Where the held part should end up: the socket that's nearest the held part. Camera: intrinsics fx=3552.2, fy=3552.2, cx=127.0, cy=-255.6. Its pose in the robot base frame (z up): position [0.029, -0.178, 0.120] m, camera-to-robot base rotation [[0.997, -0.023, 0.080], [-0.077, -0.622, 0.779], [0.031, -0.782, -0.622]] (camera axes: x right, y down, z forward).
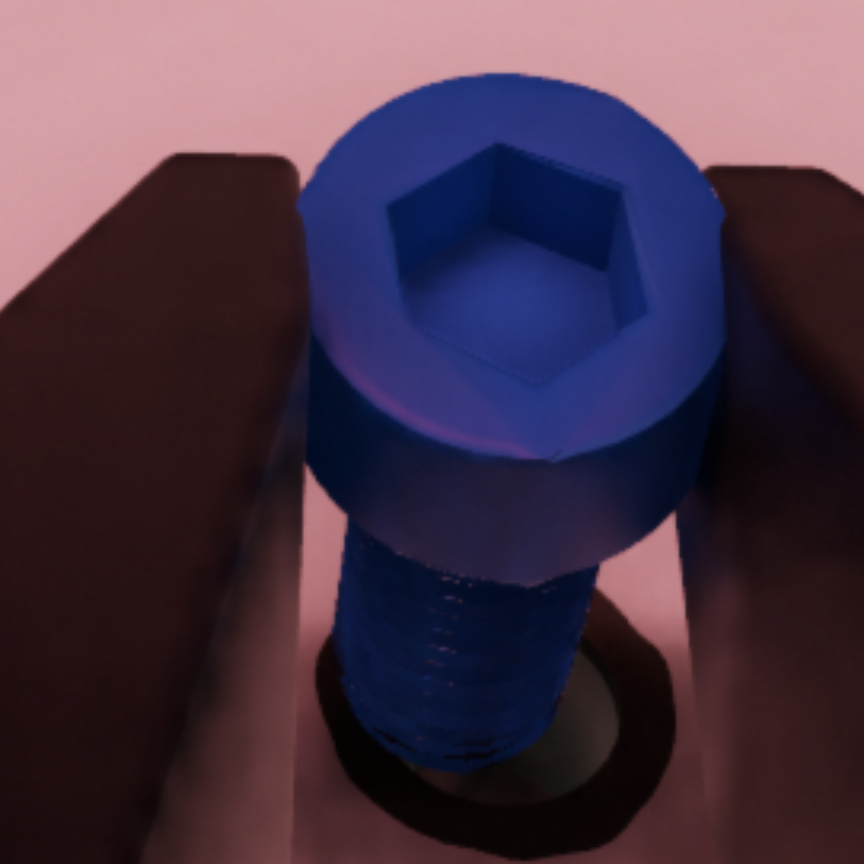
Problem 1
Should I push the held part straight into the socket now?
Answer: No. Swing the held part's top 14° further from the camera, pivoting on its bottom. Shift the held part 1.8 mm to the right. Then slide it straight in.
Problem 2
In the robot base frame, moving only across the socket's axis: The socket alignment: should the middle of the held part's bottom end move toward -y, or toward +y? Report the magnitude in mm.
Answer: -y, 0.2 mm
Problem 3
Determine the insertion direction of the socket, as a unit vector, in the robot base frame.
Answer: [0.00, 0.00, -1.00]
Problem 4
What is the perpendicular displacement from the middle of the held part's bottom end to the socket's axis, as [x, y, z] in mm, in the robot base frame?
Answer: [1.8, -0.2, 0.0]
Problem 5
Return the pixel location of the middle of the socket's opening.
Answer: (495, 698)
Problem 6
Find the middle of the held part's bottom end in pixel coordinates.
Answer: (449, 658)
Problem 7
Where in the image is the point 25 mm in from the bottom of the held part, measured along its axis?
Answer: (508, 313)
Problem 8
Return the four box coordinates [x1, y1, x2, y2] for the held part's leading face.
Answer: [329, 548, 568, 773]
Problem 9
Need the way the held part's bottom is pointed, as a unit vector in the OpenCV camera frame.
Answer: [0.00, 0.61, 0.79]
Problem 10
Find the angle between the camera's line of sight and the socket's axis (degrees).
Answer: 37°
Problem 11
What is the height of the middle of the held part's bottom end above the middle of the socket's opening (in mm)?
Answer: 2.2 mm
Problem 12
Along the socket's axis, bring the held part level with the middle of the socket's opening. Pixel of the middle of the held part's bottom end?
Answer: (443, 696)
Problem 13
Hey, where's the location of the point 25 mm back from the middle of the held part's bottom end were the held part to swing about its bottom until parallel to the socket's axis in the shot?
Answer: (520, 149)
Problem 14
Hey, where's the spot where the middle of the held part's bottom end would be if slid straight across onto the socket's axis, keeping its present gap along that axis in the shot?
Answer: (501, 660)
